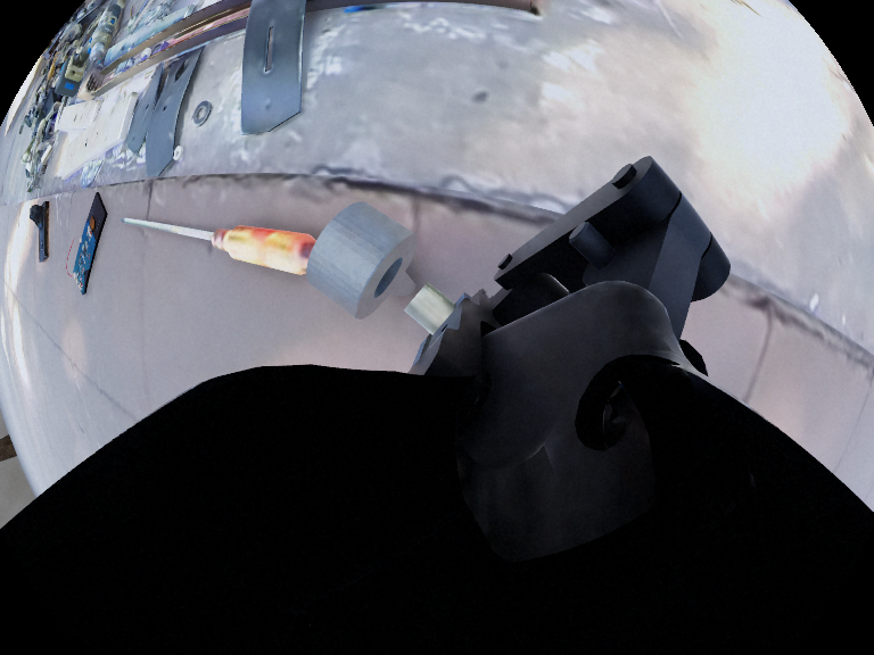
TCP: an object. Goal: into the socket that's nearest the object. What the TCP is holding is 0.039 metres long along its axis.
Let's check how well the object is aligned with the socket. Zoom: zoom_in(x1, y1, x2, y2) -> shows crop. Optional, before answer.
zoom_in(350, 230, 480, 360)
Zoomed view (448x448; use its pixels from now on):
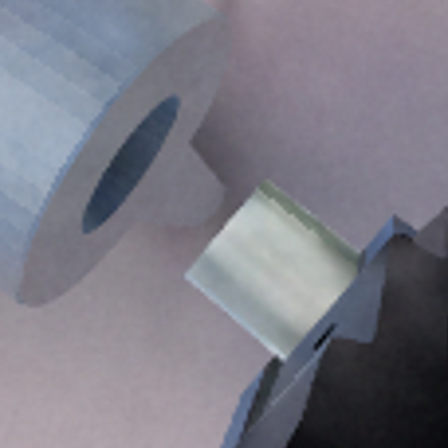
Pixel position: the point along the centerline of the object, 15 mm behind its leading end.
[316, 303]
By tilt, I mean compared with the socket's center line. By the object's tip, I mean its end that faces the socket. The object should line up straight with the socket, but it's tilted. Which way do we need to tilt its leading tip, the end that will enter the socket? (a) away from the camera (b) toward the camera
a
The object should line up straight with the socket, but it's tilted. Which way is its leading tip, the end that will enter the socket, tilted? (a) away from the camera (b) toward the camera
b
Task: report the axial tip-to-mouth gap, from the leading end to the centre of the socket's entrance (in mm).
14.2 mm
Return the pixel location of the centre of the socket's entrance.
[130, 164]
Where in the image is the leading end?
[225, 227]
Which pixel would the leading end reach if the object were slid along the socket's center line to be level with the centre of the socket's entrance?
[134, 165]
